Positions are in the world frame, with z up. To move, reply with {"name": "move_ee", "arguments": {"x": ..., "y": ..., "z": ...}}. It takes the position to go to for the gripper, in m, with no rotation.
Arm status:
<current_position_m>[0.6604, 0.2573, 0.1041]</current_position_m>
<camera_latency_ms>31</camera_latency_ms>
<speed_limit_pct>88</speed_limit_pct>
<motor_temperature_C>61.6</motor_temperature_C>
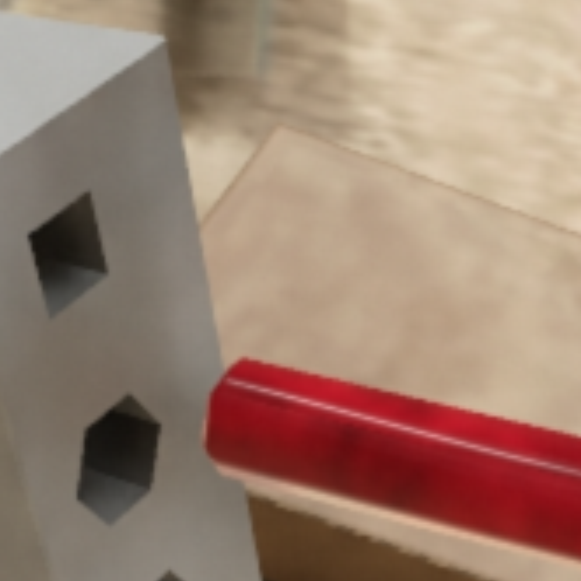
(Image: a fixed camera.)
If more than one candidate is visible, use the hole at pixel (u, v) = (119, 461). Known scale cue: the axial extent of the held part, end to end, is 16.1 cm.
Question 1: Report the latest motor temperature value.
61.6 C
